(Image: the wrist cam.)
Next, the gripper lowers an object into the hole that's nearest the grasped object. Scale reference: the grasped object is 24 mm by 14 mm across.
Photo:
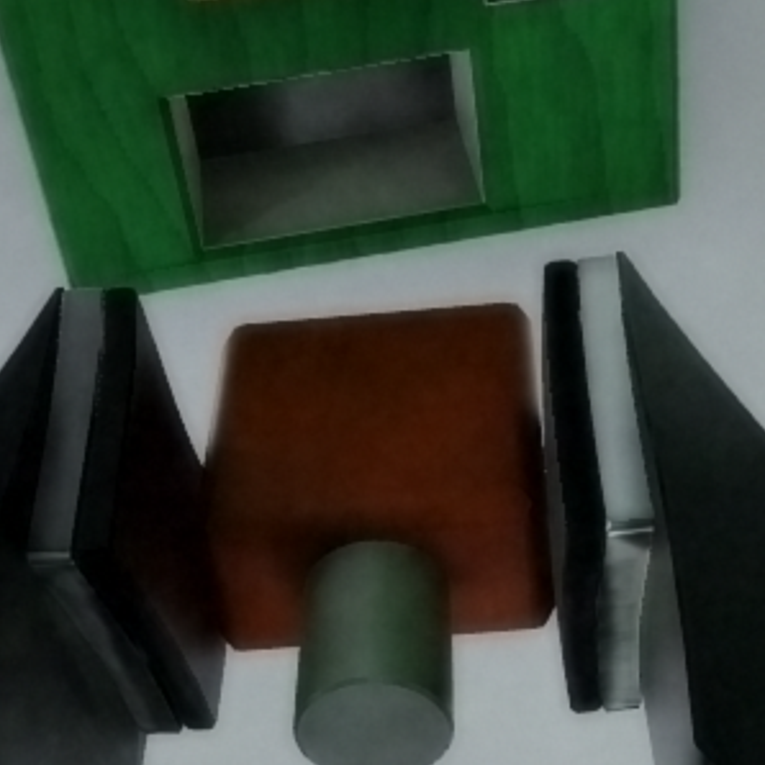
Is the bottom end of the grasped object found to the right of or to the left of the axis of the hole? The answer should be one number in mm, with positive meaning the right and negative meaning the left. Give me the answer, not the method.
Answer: 1.0
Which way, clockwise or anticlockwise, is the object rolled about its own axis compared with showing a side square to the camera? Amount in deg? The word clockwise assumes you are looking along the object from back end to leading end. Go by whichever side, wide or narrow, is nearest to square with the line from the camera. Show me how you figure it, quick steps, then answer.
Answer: Across its leading end, its midline runs from [242, 379] to [528, 355]
Square to the camera, that would run from [240, 363] to [528, 371]
So it's rolled about 8° anticlockwise
Answer: 8 degrees anticlockwise
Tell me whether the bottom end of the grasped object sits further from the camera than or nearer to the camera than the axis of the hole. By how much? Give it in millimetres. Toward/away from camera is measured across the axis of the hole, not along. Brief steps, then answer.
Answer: Leading end at [384, 367], hole at [333, 157]
Gap along the axis ≈ 21.1 mm
Pushed straight in, it lands at [356, 222]
Its miss has a component of 68.1 px further from the camera
Scale that way ≈ 9.42 px/mm
Offset = 68.1 / 9.42 = 7.2 mm
Answer: 7.2 mm further
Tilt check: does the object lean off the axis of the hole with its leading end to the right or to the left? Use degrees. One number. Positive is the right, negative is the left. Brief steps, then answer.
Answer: Leading end at [384, 367]
30 mm back along its center line: [375, 658]
If it were straight, that would be at [440, 655]
The difference has a component of 64.0 px to the left
At about 15.44 px/mm, that's 64.0 / 15.44 = 4.1 mm
Its back end leans asin(4.1 / 30) = 8° that way, so its leading end points to the right
Answer: 8
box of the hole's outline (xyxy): [164, 50, 489, 258]
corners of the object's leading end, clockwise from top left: [228, 315], [522, 290], [533, 417], [255, 440]
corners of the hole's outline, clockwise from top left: [164, 100], [473, 50], [489, 209], [200, 258]
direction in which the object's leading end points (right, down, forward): [-0.02, -0.57, 0.82]
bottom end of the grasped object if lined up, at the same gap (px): [359, 299]
